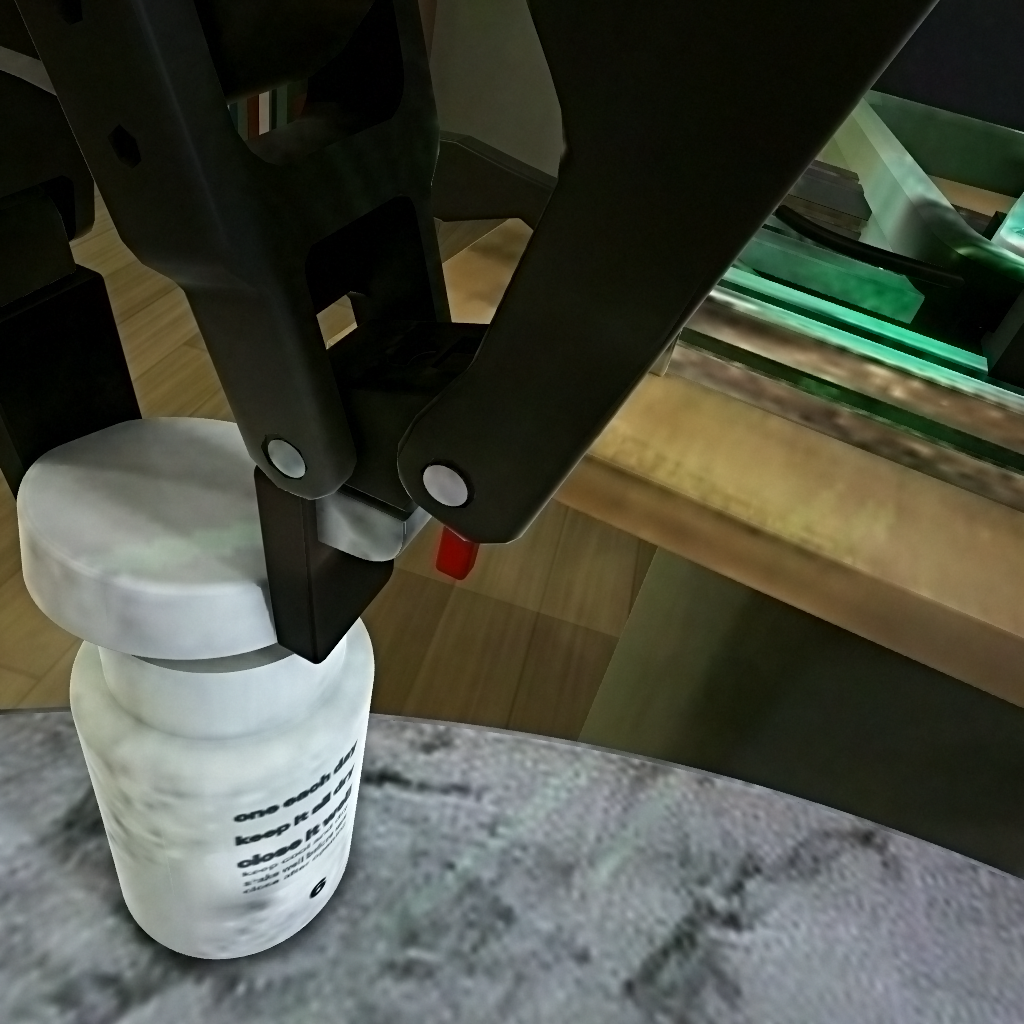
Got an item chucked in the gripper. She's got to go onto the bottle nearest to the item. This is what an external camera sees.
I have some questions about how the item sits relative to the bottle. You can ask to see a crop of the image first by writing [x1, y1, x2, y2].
[0, 130, 600, 730]
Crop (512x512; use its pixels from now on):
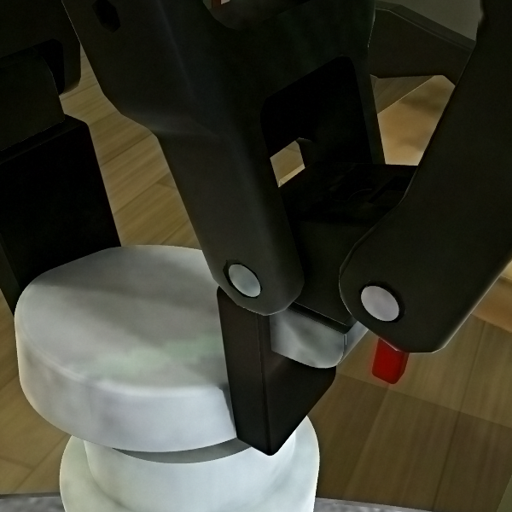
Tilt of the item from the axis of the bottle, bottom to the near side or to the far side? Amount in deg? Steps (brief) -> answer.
If it were straight, the item would be seen about 46° from end-on
It's seen about 52° from end-on
Its tail end leans 52 - 46 = 6° to the far side, so its bottom points to the near side
So: near side, 6 deg
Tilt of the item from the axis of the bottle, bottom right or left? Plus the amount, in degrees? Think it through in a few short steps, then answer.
Bottom at [167, 363]
10 mm back along its center line: [169, 320]
If it were straight, that would be at [164, 323]
The difference has a component of 5.9 px right
At about 6.03 px/mm, that's 5.9 / 6.03 = 1.0 mm
Its tail end leans asin(1.0 / 10) = 6° that way, so its bottom points left
So: left, 6 deg
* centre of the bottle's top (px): [192, 378]
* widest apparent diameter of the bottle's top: 225 px
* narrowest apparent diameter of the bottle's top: 149 px
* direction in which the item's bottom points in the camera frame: [-0.26, 0.82, 0.52]
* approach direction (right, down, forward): [-0.20, 0.76, 0.62]
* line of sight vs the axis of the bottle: 45 deg
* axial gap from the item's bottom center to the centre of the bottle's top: 4.0 mm
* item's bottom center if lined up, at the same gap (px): [192, 364]
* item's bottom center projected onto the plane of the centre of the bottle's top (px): [168, 378]
